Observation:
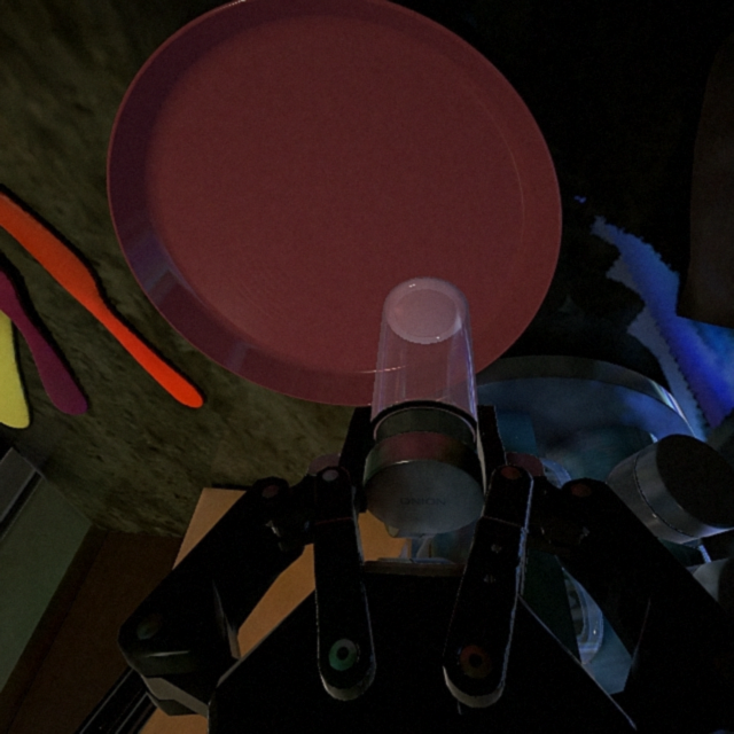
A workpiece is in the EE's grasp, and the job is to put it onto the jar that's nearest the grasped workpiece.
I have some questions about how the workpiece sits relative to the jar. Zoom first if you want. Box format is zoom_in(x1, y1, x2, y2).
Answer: zoom_in(320, 380, 530, 590)
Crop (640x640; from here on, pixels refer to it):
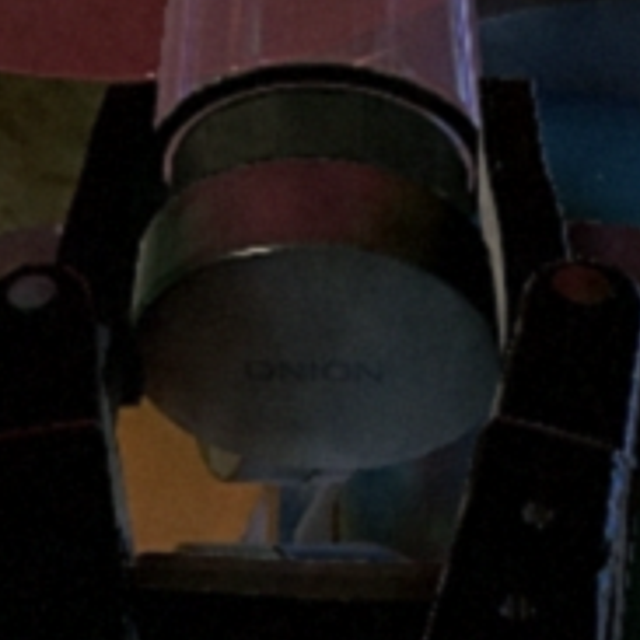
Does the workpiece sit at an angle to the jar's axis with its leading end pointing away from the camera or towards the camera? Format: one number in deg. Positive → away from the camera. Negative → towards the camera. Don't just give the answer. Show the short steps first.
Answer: Leading end at (313, 280)
10 mm back along its center line: (312, 349)
If it were straight, that would be at (313, 355)
The difference has a component of 5.4 px towards the camera
At about 4.26 px/mm, that's 5.4 / 4.26 = 1.3 mm
Its back end leans asin(1.3 / 10) = 7° that way, so its leading end points away from the camera
Answer: 7
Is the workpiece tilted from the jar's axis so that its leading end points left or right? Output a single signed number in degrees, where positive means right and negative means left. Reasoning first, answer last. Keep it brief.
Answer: Leading end at (313, 280)
10 mm back along its center line: (312, 349)
If it were straight, that would be at (313, 355)
The difference has a component of 0.7 px left
At about 8.64 px/mm, that's 0.7 / 8.64 = 0.1 mm
Its back end leans asin(0.1 / 10) = 1° that way, so its leading end points right
Answer: 1
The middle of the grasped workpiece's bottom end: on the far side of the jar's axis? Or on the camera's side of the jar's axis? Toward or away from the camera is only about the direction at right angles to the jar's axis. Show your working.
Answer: Leading end at (313, 280), jar at (315, 243)
Gap along the axis ≈ 3.2 mm
Pushed straight on, it lands at (314, 257)
Its miss has a component of 14.0 px away from the camera
Scale that way ≈ 4.47 px/mm
Offset = 14.0 / 4.47 = 3.1 mm
Answer: Far side
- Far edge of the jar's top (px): (314, 322)
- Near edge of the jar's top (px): (316, 151)
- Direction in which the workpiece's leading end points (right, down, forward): [0.11, -0.62, 0.77]
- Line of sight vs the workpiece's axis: 51 degrees
